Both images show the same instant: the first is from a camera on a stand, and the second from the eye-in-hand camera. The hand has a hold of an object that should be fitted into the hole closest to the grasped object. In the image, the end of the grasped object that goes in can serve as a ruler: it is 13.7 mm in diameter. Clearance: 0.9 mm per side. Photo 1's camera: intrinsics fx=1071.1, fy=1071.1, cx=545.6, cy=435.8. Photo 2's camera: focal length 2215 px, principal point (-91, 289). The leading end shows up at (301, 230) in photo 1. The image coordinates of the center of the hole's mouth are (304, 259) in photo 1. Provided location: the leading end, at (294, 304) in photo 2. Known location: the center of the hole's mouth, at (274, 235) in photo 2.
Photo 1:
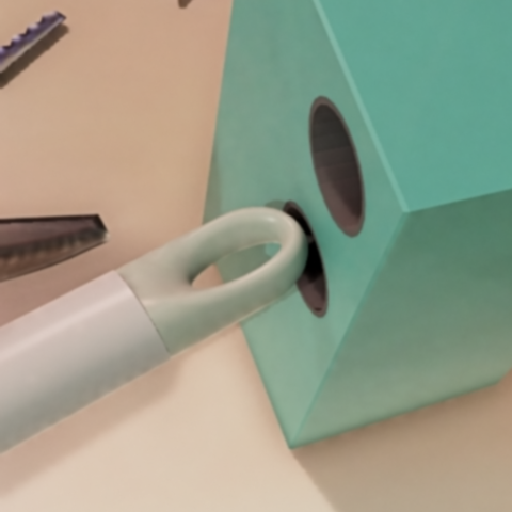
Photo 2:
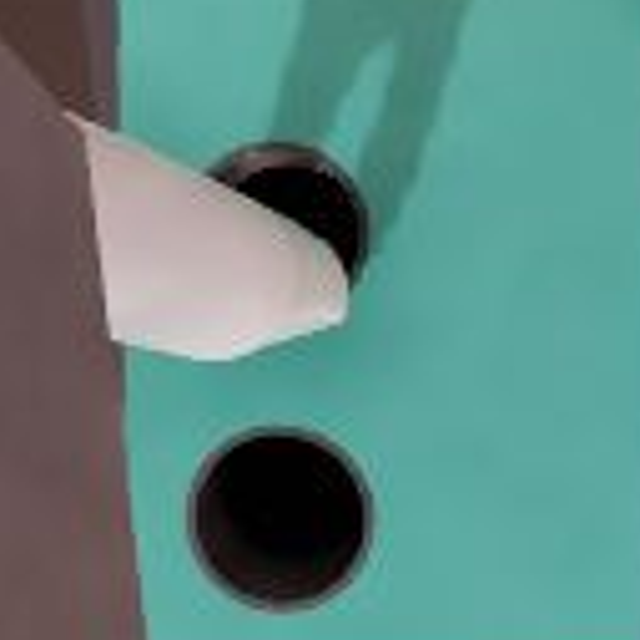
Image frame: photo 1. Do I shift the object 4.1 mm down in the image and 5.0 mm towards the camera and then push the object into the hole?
Not yet. That move goes the wrong way. Swing the object's tail end 14° up in the image, pivoting on its leading end. Move the object 4.1 mm down in the image and 5.0 mm away from the camera. Then slide it straight in.
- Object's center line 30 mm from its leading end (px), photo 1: (104, 335)
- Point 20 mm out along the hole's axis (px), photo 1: (166, 293)
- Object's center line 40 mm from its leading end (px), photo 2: (155, 257)
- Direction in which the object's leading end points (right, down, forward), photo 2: [0.42, 0.09, 0.90]
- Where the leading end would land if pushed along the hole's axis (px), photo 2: (295, 303)
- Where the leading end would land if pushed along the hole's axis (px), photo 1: (306, 229)
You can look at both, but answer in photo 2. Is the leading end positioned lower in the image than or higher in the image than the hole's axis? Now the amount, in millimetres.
Lower, 6.2 mm
